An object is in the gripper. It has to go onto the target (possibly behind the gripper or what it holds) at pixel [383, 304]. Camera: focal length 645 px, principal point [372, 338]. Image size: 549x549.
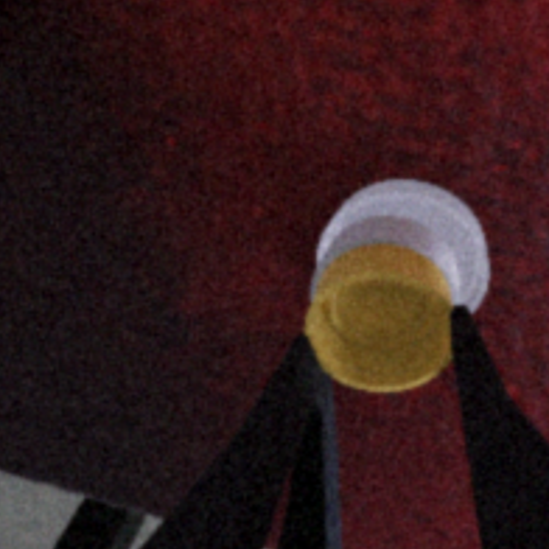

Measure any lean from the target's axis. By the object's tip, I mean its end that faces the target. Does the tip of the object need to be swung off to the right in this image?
Yes.
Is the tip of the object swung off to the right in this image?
No.
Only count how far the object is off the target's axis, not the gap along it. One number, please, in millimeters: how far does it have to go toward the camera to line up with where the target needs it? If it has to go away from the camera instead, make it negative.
-5 mm
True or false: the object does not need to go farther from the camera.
False
